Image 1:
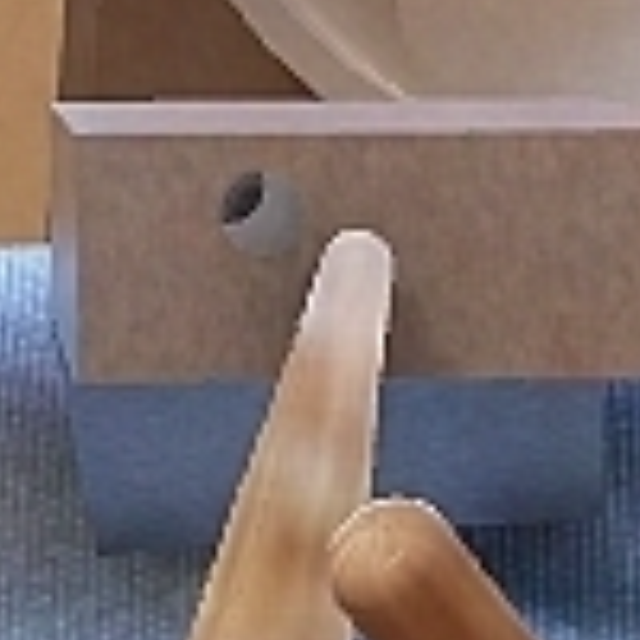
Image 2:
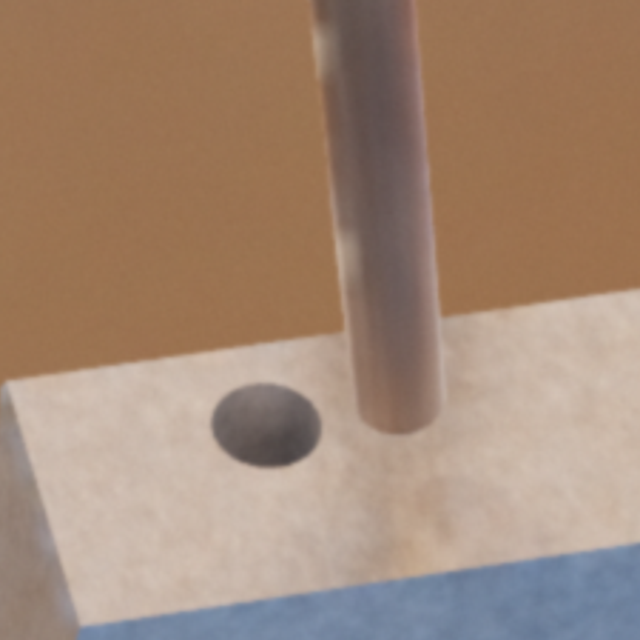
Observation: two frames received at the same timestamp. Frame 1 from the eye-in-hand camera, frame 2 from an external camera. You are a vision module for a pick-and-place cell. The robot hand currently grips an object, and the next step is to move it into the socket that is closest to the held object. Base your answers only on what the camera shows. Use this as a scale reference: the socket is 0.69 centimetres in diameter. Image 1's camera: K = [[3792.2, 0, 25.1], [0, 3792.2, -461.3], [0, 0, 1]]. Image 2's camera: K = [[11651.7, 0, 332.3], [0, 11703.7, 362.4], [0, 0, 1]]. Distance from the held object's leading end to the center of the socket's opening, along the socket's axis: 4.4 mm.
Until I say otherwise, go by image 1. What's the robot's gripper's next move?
Swing the object's tail end 9° to the right and 4° toward the top of the picture, pivoting on its leading end. Shift the object 7.3 mm to the left and 3.8 mm toward the top of the picture. Then guide it straight in.
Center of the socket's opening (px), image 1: [262, 212]
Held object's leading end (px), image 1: [357, 263]
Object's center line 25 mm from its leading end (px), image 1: [345, 315]
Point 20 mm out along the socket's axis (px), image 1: [285, 230]
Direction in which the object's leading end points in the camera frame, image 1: [0.12, 0.03, 0.99]
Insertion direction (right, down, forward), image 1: [-0.03, 0.11, 0.99]
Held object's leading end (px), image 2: [400, 408]
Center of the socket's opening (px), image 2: [266, 425]
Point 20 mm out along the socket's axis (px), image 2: [288, 211]
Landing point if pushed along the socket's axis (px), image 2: [395, 454]
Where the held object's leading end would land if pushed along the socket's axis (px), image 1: [351, 259]
